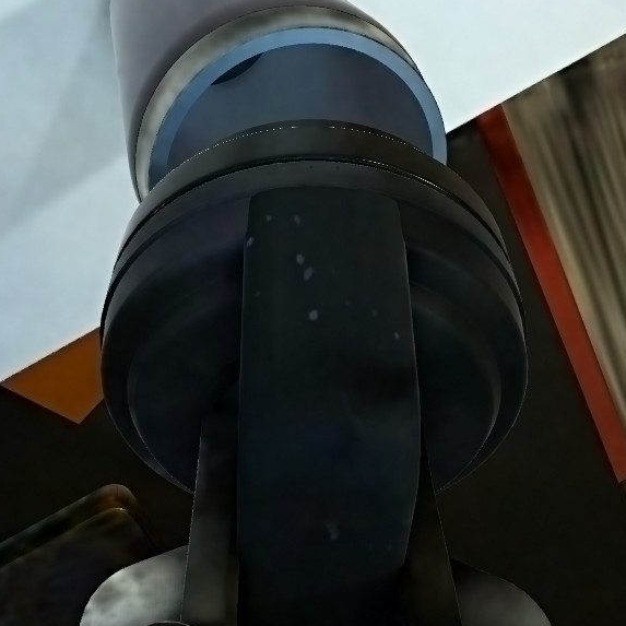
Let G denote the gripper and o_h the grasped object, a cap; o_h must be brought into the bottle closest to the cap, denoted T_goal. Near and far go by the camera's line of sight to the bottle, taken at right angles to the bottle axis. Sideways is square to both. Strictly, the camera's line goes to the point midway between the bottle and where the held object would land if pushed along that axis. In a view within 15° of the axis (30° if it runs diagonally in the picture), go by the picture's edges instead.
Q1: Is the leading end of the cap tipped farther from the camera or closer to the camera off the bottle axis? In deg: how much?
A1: closer, 5°
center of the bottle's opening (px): (304, 177)
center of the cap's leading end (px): (310, 261)
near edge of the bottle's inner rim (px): (239, 61)
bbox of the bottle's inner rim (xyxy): [164, 42, 433, 298]
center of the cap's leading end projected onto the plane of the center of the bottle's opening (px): (270, 183)
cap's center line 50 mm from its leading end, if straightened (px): (395, 425)
